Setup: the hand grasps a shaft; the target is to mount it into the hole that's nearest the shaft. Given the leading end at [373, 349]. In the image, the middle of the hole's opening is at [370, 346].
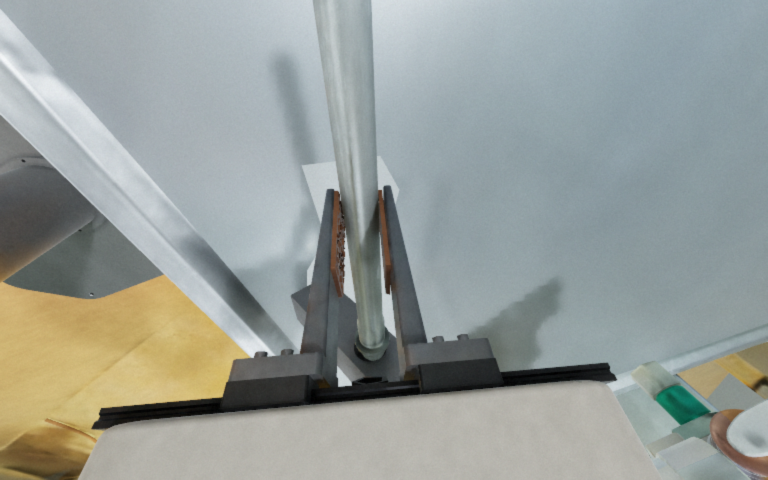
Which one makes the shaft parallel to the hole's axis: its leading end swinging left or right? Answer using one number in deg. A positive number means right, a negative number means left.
-1

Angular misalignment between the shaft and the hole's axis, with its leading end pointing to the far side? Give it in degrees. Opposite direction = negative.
8

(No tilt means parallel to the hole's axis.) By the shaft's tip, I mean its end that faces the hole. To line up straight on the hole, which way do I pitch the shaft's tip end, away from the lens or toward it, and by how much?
Toward the lens, 8°

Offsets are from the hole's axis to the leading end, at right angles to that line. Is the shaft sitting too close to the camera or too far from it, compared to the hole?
Too close
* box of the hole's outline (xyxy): [353, 332, 387, 361]
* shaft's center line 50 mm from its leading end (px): [370, 319]
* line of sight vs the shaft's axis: 27°
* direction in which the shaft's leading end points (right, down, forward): [0.02, 0.75, 0.66]
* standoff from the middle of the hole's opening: 1.8 mm
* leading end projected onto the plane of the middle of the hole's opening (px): [373, 350]
